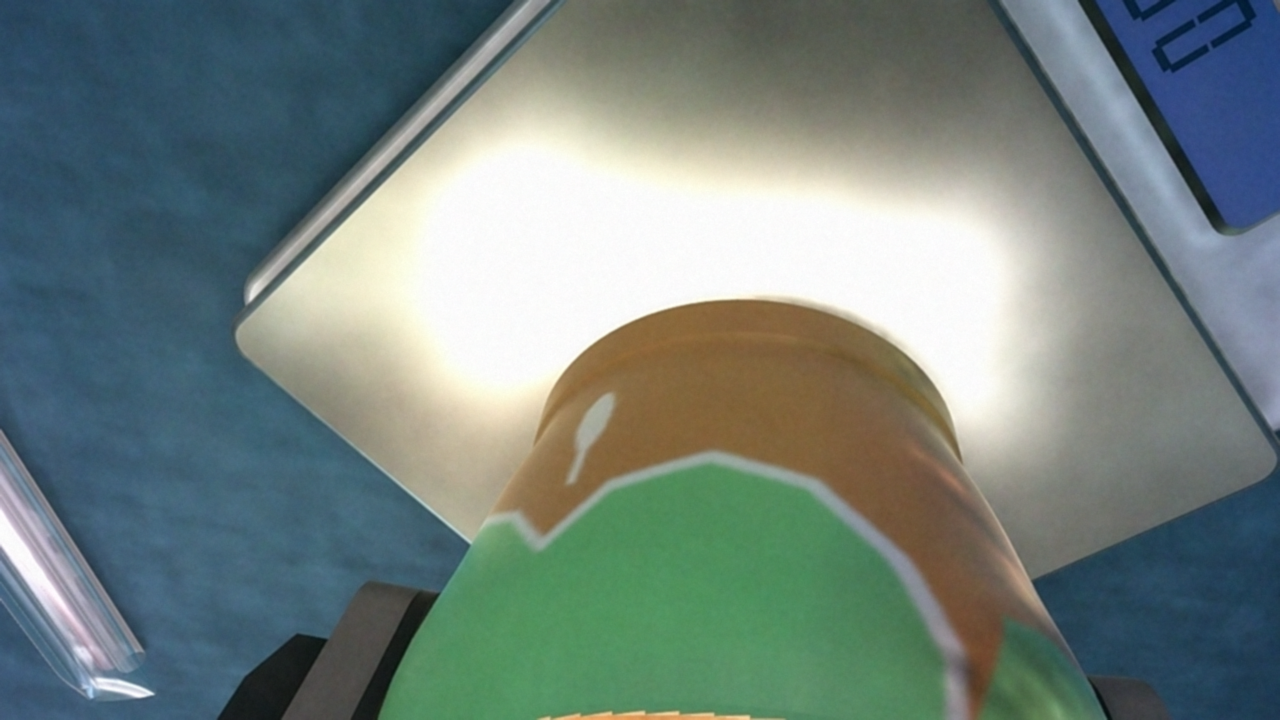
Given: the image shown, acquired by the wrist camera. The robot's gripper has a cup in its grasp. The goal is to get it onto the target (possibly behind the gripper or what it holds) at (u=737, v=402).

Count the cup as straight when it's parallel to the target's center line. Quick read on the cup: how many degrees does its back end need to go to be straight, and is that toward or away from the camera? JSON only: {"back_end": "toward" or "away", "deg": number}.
{"back_end": "toward", "deg": 8}
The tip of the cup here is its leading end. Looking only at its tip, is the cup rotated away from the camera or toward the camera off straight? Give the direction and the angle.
Toward the camera, 8°
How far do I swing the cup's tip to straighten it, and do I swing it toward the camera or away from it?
8°, away from the camera
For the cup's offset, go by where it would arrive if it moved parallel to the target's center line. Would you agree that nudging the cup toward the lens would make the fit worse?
No
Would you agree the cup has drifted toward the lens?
No
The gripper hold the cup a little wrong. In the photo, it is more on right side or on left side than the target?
Right side
